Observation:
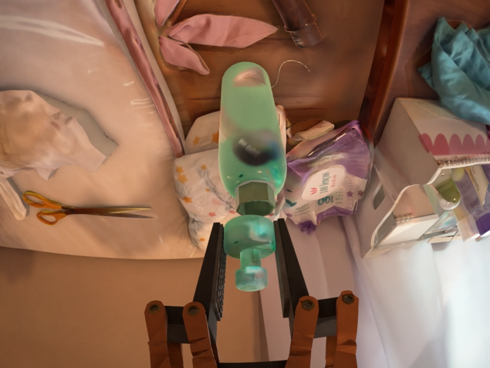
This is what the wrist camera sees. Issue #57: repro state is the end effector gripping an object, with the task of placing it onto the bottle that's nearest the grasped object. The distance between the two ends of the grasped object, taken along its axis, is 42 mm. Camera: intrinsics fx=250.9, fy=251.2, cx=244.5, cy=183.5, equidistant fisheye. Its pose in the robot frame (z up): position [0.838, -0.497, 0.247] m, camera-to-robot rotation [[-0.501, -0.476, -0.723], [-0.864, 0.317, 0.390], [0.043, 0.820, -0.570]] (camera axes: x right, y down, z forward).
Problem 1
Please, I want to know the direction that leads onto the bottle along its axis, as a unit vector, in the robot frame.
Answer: [0.00, 0.00, -1.00]
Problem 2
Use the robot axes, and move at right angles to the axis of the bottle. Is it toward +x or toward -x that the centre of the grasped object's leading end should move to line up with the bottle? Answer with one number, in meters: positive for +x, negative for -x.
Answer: -0.0038
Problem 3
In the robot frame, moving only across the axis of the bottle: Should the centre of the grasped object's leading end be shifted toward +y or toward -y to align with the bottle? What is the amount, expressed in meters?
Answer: -y, 0.0042 m
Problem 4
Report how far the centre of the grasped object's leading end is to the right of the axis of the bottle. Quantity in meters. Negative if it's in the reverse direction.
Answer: -0.0055
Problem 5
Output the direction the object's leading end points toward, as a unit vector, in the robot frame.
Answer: [-0.06, 0.02, -1.00]
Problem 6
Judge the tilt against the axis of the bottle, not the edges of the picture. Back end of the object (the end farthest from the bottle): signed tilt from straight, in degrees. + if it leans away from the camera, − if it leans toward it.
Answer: -4°
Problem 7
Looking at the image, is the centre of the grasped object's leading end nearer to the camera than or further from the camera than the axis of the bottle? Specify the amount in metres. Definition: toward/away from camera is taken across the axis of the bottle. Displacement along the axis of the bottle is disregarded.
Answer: Nearer, 0.0015 m
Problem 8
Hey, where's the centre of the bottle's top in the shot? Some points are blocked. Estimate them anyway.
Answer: (255, 209)
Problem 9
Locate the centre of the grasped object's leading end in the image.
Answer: (249, 227)
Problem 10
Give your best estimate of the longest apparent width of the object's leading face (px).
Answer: 50 px
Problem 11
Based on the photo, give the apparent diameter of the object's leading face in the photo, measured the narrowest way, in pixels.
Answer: 24 px
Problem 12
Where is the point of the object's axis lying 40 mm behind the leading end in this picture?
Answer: (251, 285)
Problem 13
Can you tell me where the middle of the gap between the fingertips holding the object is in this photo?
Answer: (249, 233)
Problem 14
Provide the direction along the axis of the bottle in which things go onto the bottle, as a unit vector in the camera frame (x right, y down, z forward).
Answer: [-0.04, -0.82, 0.57]
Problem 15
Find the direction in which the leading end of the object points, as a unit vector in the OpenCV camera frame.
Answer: [-0.03, -0.78, 0.62]
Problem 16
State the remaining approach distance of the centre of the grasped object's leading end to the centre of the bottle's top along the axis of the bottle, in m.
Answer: 0.0142 m
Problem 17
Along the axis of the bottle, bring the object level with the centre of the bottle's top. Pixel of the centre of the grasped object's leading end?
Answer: (247, 209)
